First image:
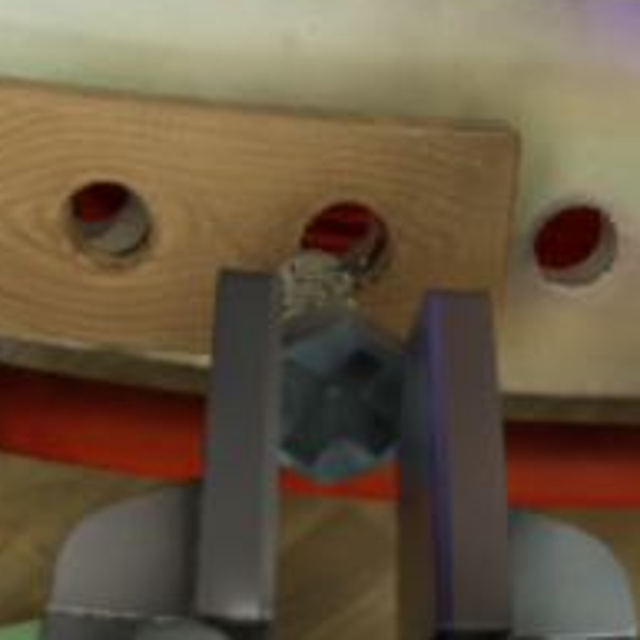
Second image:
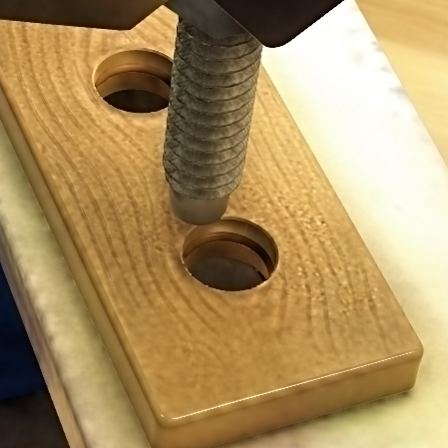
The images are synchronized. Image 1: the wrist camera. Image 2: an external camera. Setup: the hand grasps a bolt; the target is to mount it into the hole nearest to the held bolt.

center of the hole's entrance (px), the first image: (346, 246)
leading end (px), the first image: (310, 273)
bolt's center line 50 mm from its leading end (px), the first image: (335, 405)
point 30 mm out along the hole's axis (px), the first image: (363, 312)
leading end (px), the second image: (197, 205)
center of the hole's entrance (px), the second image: (229, 253)
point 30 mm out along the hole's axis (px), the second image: (248, 104)
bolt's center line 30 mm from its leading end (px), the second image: (218, 52)
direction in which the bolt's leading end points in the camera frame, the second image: [-0.13, 0.61, 0.78]
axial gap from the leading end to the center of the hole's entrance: 5.4 mm
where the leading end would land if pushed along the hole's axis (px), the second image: (194, 230)
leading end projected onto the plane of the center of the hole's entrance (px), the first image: (308, 262)
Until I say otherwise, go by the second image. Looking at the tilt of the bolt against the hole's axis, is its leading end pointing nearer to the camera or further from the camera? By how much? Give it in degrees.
0°
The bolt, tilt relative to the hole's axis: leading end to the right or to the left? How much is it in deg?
left, 1°
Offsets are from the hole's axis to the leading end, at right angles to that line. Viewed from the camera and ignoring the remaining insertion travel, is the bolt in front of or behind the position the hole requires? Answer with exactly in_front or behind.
behind
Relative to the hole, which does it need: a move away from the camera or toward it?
toward
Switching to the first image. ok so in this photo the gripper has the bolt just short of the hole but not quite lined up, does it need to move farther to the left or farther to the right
farther to the right
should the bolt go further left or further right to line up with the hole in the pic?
further right
